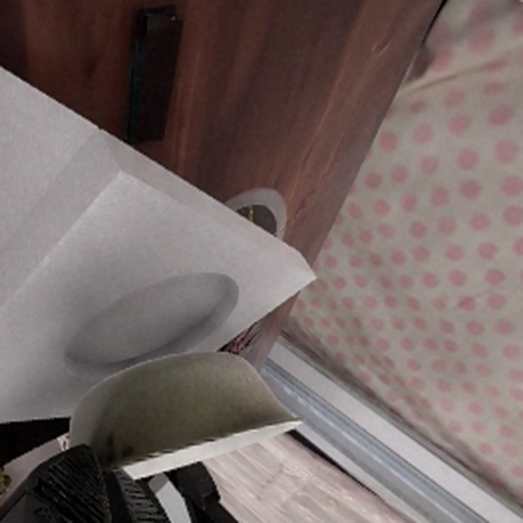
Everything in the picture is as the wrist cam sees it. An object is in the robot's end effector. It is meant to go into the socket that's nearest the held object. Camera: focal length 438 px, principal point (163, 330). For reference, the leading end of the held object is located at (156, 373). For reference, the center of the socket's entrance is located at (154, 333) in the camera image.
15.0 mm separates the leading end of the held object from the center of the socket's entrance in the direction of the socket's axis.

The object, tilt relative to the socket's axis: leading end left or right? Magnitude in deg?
9° right
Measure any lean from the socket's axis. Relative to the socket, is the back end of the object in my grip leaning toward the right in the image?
No
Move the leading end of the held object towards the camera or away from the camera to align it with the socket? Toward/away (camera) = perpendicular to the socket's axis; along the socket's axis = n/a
towards
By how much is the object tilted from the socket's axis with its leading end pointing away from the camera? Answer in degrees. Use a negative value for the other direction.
-4
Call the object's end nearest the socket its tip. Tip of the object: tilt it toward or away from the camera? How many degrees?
Away, 4°
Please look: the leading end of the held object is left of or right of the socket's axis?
left
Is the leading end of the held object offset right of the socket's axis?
no
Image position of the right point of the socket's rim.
(239, 293)
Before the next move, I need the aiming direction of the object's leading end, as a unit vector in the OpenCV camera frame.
[-0.27, -0.90, 0.34]
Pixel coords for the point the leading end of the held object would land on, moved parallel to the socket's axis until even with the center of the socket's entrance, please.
(144, 346)
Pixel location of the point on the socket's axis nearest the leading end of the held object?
(167, 360)
